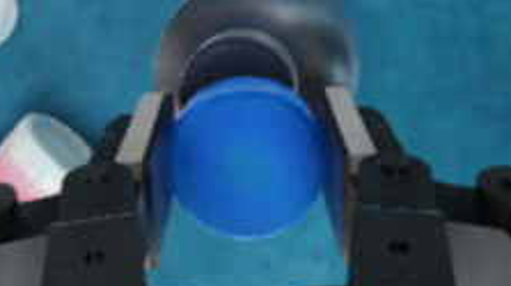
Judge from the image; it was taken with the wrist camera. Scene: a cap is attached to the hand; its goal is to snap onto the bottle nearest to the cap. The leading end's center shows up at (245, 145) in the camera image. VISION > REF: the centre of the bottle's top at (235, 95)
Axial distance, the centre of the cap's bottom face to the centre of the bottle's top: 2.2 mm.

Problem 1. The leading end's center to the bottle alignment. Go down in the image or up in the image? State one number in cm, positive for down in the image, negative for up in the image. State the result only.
-1.11
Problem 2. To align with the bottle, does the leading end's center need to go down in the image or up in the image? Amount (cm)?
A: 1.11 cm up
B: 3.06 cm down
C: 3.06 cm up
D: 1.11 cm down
A
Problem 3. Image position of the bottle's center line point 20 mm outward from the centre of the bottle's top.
(223, 114)
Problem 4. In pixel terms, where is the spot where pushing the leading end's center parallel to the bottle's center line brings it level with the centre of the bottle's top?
(246, 143)
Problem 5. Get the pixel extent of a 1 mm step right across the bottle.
4.2
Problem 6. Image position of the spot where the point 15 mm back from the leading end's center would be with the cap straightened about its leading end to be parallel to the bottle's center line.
(237, 164)
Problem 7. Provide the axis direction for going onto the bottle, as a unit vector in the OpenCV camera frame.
[0.12, -0.01, 0.99]
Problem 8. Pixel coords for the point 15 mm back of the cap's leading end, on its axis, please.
(246, 165)
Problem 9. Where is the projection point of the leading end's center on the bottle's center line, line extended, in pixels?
(234, 97)
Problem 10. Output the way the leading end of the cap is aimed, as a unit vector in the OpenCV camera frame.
[0.00, -0.02, 1.00]
